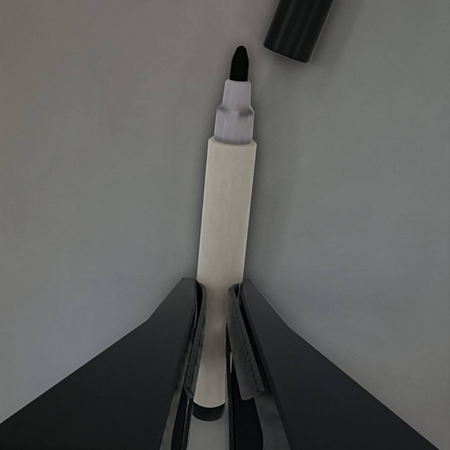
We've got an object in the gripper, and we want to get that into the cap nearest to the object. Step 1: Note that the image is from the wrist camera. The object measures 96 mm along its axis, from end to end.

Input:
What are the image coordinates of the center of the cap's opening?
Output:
[285, 54]
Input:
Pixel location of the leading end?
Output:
[241, 45]
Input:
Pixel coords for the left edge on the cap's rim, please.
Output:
[265, 47]
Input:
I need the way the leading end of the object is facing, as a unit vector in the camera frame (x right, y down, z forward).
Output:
[0.09, -0.92, -0.38]
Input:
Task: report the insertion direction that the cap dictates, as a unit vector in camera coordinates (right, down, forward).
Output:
[0.34, -0.87, -0.36]
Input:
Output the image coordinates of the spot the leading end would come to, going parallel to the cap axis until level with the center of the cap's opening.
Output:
[243, 39]
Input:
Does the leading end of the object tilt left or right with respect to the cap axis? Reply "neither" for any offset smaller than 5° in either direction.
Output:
left
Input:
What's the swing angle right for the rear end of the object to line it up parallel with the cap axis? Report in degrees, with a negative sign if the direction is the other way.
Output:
-15
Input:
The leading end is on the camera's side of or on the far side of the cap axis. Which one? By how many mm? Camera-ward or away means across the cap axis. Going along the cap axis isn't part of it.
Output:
Unclear from this view: somewhere between 9 mm to the camera's side and 7 mm to the far side. A closer look or another angle would help.
